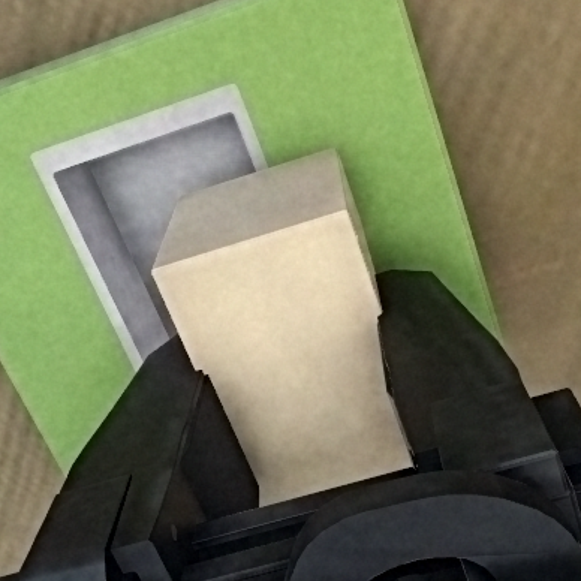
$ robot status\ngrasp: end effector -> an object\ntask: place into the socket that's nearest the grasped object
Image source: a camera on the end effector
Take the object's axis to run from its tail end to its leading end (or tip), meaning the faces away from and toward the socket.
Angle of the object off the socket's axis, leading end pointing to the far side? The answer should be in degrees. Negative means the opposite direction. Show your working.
Leading end at (311, 319)
20 mm back along its center line: (313, 381)
If it were straight, that would be at (312, 380)
The difference has a component of 0.6 px to the far side
At about 5.21 px/mm, that's 0.6 / 5.21 = 0.1 mm
Its tail end leans asin(0.1 / 20) = 0° that way
Answer: 0

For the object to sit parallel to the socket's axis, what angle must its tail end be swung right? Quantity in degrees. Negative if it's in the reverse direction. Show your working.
Leading end at (311, 319)
20 mm back along its center line: (313, 381)
If it were straight, that would be at (312, 380)
The difference has a component of 1.9 px right
At about 6.06 px/mm, that's 1.9 / 6.06 = 0.3 mm
Its tail end leans asin(0.3 / 20) = 1° that way, so its leading end points left
Answer: -1

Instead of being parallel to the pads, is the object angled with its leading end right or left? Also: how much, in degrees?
1° left

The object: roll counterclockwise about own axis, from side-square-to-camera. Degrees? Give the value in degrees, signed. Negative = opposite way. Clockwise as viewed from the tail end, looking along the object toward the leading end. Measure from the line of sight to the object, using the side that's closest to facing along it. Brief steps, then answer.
Across its leading end, its midline runs from (238, 340) to (386, 297)
Square to the camera, that would run from (234, 322) to (389, 316)
So it's rolled about 16° counterclockwise
Answer: 16

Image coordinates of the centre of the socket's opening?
(211, 305)

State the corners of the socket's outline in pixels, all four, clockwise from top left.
(51, 173), (232, 110), (353, 422), (194, 467)

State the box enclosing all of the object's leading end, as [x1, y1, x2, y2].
[178, 145, 429, 466]

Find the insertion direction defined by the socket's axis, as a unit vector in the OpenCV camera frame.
[0.01, -0.33, 0.94]

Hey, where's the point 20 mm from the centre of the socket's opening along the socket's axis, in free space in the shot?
(196, 363)

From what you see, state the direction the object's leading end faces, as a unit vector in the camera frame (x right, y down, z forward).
[0.00, -0.34, 0.94]

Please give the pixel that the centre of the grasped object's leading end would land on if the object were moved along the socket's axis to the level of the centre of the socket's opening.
(311, 315)

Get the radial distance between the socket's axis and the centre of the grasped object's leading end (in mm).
19.3
